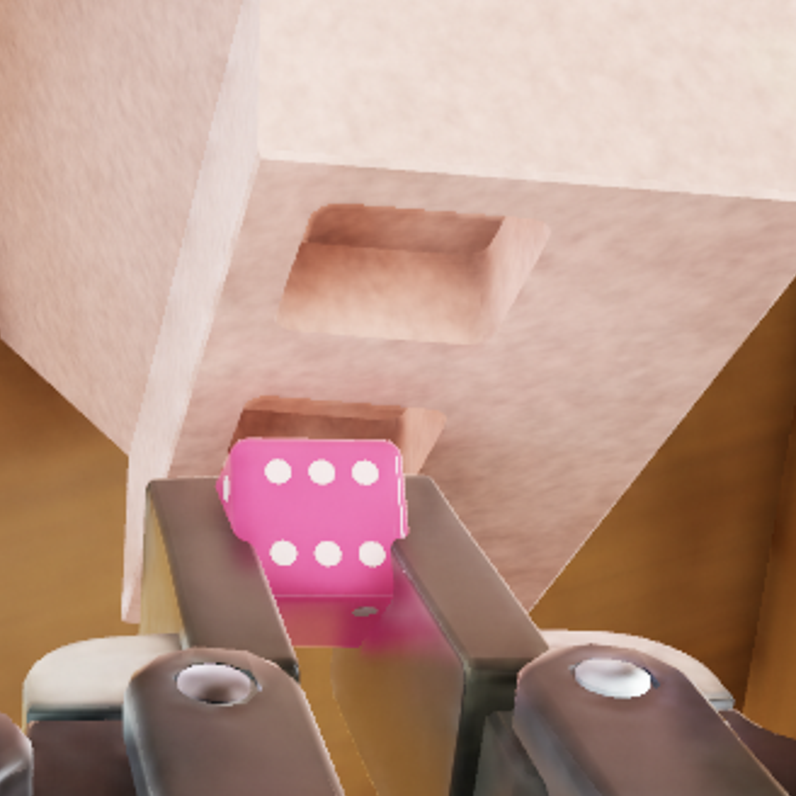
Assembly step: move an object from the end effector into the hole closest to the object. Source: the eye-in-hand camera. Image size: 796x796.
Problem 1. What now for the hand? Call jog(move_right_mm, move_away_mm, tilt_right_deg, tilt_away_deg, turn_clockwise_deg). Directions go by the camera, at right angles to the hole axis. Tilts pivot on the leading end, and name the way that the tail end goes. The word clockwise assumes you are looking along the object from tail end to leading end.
jog(2.4, 7.9, -4, -4, -1)
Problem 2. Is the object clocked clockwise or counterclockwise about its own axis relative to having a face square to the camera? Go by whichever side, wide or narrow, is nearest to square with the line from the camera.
clockwise
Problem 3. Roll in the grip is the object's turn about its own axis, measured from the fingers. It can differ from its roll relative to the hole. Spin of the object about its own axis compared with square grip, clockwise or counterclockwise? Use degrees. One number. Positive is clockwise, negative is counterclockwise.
2
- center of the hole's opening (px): (328, 450)
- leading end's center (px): (299, 467)
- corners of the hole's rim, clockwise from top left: (247, 393), (452, 410), (402, 501), (215, 486)
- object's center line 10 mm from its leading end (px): (308, 578)
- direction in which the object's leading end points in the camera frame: [0.00, -0.94, 0.35]
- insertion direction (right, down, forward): [0.08, -0.91, 0.41]
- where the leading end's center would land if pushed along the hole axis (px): (299, 406)
